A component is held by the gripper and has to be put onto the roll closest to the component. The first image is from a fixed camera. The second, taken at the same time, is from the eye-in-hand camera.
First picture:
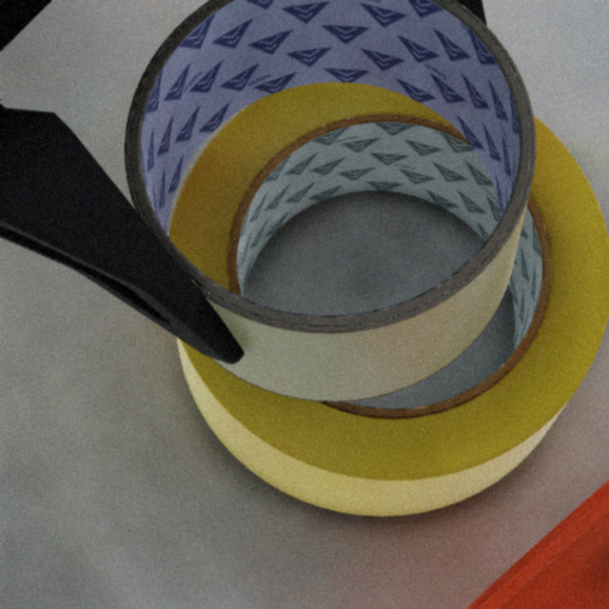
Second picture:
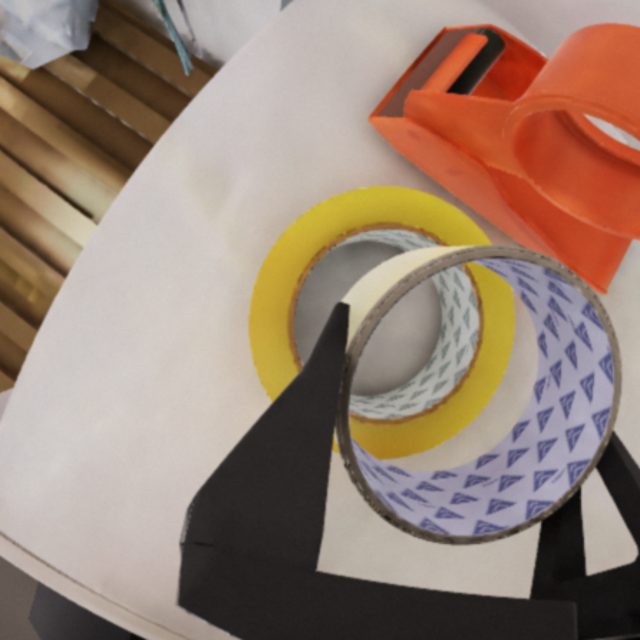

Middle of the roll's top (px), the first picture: (389, 260)
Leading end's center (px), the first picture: (334, 229)
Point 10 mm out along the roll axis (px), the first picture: (392, 246)
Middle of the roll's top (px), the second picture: (390, 325)
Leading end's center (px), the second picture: (440, 369)
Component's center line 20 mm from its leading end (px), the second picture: (461, 383)
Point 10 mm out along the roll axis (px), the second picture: (397, 327)
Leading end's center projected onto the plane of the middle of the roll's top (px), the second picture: (413, 356)
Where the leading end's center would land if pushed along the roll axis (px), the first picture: (329, 277)

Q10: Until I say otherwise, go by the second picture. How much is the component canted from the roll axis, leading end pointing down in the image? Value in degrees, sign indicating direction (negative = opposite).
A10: -4

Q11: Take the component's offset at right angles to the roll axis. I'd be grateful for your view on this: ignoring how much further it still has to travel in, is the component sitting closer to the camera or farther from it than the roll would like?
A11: farther

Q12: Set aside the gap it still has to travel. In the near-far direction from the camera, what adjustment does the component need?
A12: Move it nearer the camera.
